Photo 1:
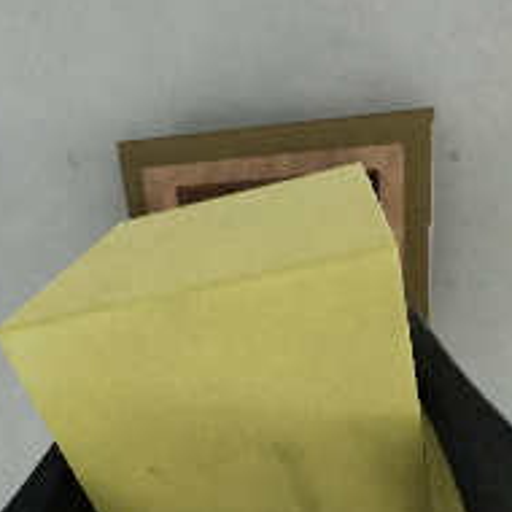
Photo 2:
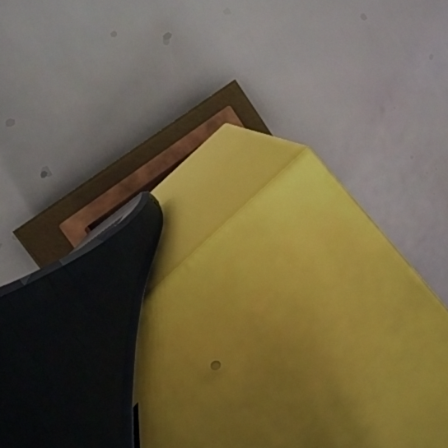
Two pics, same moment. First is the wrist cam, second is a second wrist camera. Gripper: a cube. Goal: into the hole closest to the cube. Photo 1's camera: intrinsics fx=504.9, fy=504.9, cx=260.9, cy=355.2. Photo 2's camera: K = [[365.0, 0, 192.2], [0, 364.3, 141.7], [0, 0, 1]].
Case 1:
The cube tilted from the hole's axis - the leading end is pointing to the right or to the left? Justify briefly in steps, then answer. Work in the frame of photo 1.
Leading end at (265, 305)
50 mm back along its center line: (243, 423)
If it were straight, that would be at (217, 378)
The difference has a component of 23.9 px to the right
At about 5.56 px/mm, that's 23.9 / 5.56 = 4.3 mm
Its back end leans asin(4.3 / 50) = 5° that way, so its leading end points to the left
Final answer: left
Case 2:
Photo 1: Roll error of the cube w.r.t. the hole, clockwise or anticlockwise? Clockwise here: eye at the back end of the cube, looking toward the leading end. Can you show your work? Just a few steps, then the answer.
Across its leading end, its midline runs from (160, 326) to (380, 281)
Matched to the hole, that would run from (156, 312) to (381, 297)
So it's rolled about 8° anticlockwise
Final answer: anticlockwise
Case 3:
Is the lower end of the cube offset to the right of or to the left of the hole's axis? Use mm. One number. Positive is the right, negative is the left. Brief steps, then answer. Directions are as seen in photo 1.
Leading end at (265, 305), hole at (275, 286)
Gap along the axis ≈ 17.8 mm
Pushed straight in, it lands at (275, 290)
Its miss has a component of 0.2 px to the left
Scale that way ≈ 3.35 px/mm
Offset = 0.2 / 3.35 = 0.1 mm
Final answer: -0.1
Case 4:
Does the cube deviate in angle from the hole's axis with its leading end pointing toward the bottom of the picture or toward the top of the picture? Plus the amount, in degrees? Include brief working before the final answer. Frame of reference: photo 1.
Leading end at (265, 305)
50 mm back along its center line: (243, 423)
If it were straight, that would be at (217, 378)
The difference has a component of 45.8 px toward the bottom of the picture
At about 5.15 px/mm, that's 45.8 / 5.15 = 8.9 mm
Its back end leans asin(8.9 / 50) = 10° that way, so its leading end points toward the top of the picture
Final answer: 10° up
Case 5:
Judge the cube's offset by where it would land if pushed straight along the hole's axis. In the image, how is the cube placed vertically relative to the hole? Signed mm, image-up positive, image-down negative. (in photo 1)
-1.1 mm
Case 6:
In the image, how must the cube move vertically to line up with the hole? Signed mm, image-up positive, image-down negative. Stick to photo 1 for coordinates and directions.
+1.1 mm
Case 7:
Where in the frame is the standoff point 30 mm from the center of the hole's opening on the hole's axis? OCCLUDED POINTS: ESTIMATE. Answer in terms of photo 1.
(257, 313)
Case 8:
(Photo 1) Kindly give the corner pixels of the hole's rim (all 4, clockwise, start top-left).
(163, 187), (381, 168), (382, 379), (191, 381)
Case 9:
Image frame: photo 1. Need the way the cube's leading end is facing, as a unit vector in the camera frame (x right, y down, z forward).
[0.09, -0.51, 0.86]
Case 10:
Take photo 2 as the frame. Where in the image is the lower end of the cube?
(218, 259)
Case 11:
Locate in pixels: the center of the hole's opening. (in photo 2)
(207, 245)
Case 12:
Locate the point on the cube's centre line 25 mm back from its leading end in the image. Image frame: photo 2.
(236, 305)
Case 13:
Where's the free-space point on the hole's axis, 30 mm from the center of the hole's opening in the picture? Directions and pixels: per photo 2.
(234, 269)
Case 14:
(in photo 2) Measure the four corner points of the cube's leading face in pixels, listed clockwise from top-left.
(76, 259), (226, 121), (350, 260), (211, 387)
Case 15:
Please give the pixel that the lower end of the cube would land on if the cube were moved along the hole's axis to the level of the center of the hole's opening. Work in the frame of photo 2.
(204, 246)
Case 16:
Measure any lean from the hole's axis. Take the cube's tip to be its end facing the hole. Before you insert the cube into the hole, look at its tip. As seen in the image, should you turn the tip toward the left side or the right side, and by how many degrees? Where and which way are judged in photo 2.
The left side, 6 degrees
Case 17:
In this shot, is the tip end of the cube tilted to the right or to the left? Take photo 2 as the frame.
It's tilted to the right.
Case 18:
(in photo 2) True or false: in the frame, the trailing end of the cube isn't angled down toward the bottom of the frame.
False
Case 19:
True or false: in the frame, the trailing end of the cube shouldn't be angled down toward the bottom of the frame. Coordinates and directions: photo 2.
True
